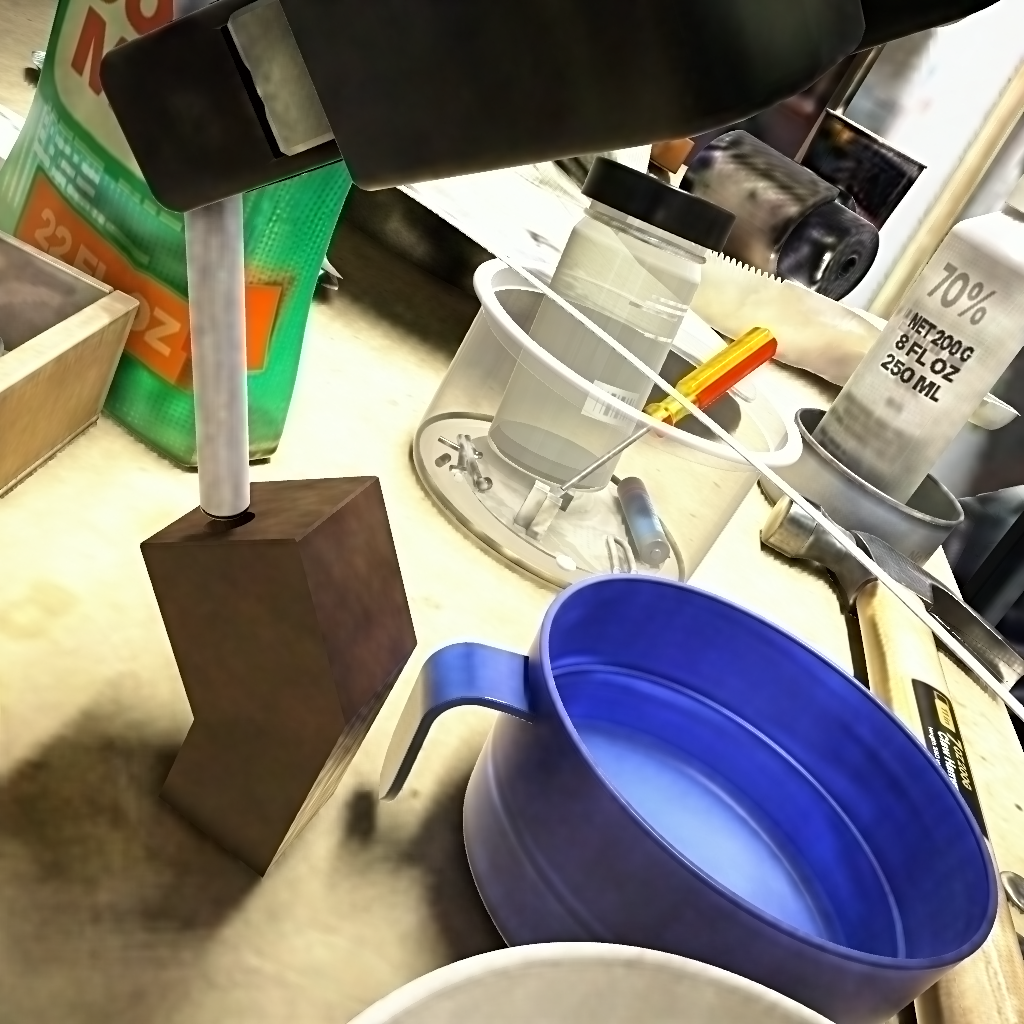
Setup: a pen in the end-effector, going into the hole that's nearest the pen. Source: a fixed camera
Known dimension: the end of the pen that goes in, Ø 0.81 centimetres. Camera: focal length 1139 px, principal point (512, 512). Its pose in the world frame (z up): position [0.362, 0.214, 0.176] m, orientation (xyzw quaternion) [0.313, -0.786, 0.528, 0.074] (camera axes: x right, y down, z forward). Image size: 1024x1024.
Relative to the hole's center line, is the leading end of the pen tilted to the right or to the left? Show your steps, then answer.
Leading end at (225, 508)
30 mm back along its center line: (218, 343)
If it were straight, that would be at (175, 333)
The difference has a component of 38.4 px to the right
At about 6.6 px/mm, that's 38.4 / 6.6 = 5.8 mm
Its rear end leans asin(5.8 / 30) = 11° that way, so its leading end points to the left
So: left
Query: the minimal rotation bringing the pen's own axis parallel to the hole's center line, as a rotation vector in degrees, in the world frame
[2, 19, -5]
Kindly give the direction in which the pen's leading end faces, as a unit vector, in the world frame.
[-0.28, -0.22, -0.93]
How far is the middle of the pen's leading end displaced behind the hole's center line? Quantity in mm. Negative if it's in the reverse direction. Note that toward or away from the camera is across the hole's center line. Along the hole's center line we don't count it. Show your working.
Leading end at (225, 508), hole at (229, 521)
Gap along the axis ≈ 3.8 mm
Pushed straight in, it lands at (231, 529)
Its miss has a component of 8.1 px toward the viewer
Scale that way ≈ 1.75 px/mm
Offset = 8.1 / 1.75 = 4.6 mm
So: -4.6
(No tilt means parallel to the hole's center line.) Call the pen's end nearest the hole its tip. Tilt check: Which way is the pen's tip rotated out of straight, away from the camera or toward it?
The tip is rotated 17° away from the camera.
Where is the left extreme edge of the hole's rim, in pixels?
(202, 528)
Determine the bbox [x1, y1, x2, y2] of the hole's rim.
[202, 511, 255, 532]
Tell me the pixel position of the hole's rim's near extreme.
(231, 529)
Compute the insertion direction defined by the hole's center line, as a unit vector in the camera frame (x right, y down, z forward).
[0.18, 0.92, 0.34]
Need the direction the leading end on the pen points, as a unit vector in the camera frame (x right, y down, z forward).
[-0.10, 0.84, 0.53]
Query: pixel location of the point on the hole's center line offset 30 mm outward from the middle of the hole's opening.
(180, 352)
